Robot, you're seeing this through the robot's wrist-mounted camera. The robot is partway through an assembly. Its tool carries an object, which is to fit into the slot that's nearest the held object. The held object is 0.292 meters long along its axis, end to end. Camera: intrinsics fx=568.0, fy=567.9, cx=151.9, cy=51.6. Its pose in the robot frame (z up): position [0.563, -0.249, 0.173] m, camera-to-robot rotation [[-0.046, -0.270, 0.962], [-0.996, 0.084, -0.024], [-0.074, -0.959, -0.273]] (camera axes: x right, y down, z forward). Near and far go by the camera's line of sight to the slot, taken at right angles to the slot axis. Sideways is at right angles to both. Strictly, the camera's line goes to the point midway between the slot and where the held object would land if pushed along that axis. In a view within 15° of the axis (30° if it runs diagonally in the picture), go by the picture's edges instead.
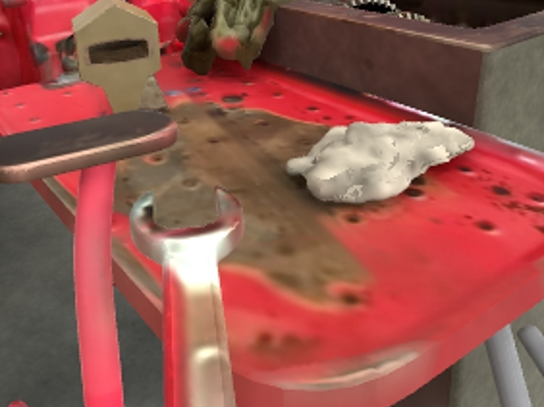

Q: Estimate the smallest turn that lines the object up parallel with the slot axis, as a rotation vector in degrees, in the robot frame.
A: [0, 1, 11]
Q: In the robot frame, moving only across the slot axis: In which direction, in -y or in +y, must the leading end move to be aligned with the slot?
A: -y
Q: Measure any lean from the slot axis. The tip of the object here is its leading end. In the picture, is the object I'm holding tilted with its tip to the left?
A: No
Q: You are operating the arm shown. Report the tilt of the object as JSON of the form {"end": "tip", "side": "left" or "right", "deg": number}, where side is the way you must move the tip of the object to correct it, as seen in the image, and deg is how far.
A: {"end": "tip", "side": "left", "deg": 11}
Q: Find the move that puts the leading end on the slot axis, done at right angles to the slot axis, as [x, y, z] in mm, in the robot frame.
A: [0.3, -2.4, -4.1]
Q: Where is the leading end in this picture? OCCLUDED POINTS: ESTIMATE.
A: (184, 196)
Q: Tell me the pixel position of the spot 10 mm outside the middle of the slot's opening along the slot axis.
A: (120, 55)
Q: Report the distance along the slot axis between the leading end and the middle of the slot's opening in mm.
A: Can't tell exactly at this size: probably 197 to 236 mm. A closer look would help.
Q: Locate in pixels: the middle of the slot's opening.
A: (118, 51)
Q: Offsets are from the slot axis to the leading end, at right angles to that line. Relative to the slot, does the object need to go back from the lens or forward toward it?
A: Back from the lens, 4.7 mm.
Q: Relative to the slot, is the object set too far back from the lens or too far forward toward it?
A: Too far forward toward the lens, 4.7 mm.
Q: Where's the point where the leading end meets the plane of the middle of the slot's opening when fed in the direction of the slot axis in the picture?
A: (114, 46)
